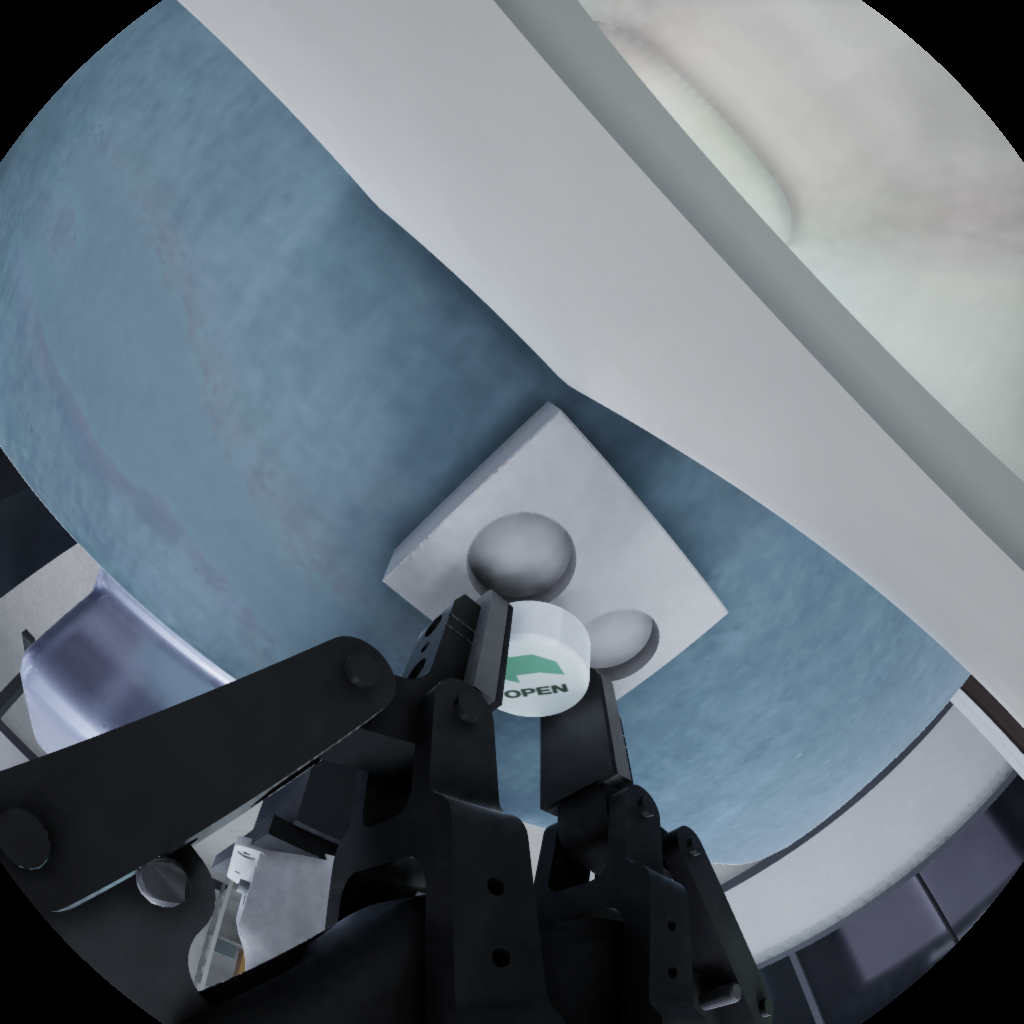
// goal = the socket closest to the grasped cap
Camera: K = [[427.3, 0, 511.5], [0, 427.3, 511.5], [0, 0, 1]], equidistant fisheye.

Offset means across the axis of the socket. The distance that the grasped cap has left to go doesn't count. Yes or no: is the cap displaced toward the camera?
No
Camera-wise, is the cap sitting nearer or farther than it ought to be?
farther
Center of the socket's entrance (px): (522, 564)
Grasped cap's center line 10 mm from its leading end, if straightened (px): (537, 669)
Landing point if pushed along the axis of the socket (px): (523, 596)
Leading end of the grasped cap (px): (532, 645)
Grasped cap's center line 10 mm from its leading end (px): (528, 671)
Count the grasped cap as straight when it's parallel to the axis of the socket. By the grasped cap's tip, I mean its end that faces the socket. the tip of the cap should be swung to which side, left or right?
left
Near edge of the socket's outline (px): (512, 513)
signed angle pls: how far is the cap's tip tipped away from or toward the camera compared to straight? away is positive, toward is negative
-2°
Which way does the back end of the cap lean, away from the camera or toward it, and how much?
Away from the camera, 2 degrees.
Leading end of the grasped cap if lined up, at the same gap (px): (531, 610)
